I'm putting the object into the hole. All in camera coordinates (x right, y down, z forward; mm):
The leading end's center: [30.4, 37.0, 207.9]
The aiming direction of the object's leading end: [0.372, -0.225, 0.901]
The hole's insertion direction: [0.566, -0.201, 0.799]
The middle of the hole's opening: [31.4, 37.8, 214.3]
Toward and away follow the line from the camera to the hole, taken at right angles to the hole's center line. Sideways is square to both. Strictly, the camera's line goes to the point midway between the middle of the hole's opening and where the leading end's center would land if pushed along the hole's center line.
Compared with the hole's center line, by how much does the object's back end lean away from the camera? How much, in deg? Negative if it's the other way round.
-9
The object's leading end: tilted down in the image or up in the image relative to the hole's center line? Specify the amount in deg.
up, 9 degrees
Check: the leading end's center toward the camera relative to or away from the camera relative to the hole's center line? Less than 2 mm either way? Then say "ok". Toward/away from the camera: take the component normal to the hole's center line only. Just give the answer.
toward
